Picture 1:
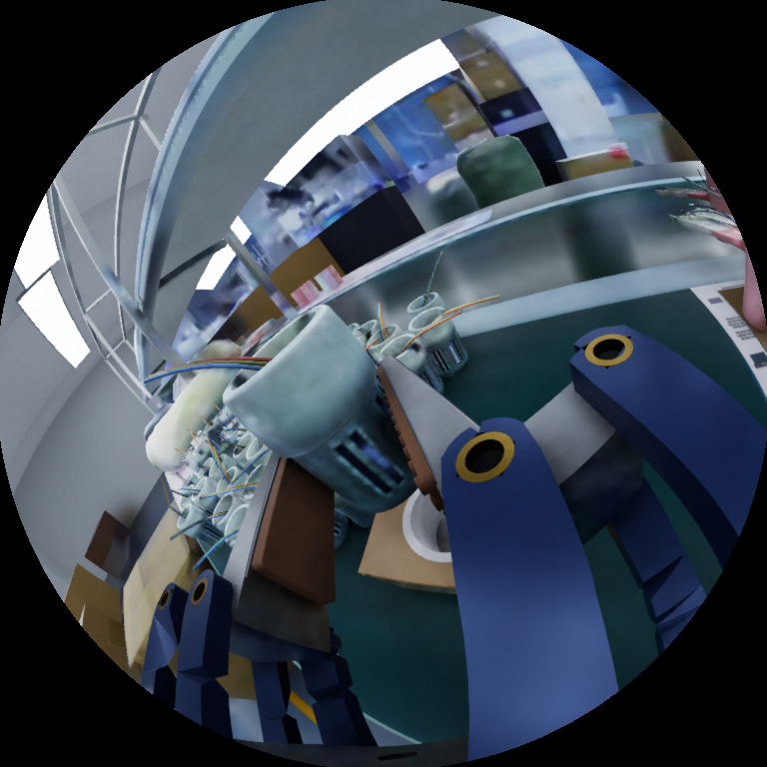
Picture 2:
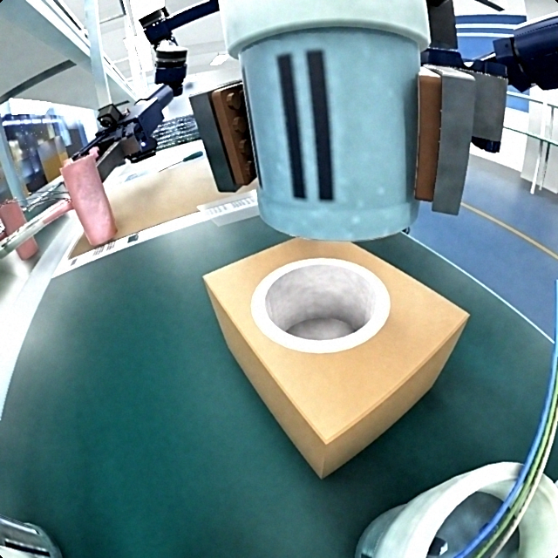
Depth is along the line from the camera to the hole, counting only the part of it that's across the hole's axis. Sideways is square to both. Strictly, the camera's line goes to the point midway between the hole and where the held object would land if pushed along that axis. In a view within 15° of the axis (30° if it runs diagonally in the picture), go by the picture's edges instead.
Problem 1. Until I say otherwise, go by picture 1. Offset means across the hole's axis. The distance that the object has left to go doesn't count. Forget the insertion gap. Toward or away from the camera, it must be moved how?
Toward the camera
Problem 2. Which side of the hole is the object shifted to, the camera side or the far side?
The far side, 9.0 mm.
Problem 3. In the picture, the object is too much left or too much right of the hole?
Too much left
